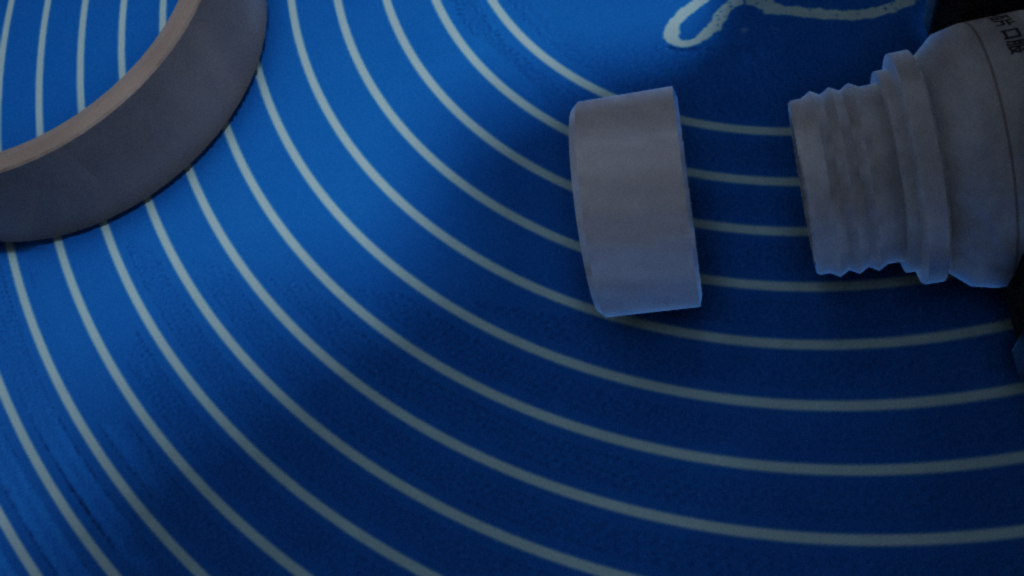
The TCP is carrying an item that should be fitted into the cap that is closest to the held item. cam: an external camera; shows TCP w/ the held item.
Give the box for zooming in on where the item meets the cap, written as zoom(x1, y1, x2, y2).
zoom(504, 0, 1024, 520)
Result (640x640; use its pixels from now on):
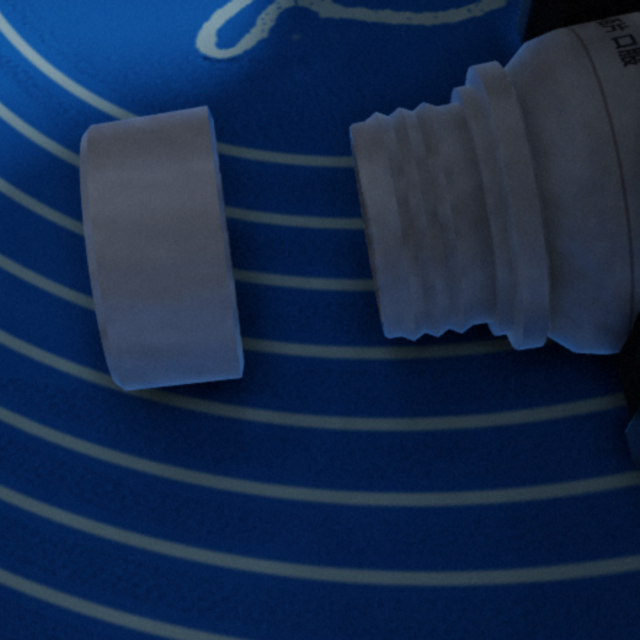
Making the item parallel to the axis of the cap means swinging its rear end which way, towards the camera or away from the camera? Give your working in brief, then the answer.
If it were straight, the item would be seen about 96° from end-on
It's seen about 91° from end-on
Its rear end leans 96 - 91 = 5° towards the camera, so its leading end points away from the camera
So: Away
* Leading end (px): [367, 232]
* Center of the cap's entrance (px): [228, 242]
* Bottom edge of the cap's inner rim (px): [243, 359]
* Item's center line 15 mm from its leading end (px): [503, 207]
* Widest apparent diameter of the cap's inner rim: 237 px
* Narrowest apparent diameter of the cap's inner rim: 4 px
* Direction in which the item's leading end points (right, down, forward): [-0.95, 0.16, 0.26]
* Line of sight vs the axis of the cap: 90 degrees
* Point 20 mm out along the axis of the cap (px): [405, 217]
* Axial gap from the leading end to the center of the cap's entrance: 15.8 mm
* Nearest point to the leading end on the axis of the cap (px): [367, 223]
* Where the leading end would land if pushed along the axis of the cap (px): [229, 250]
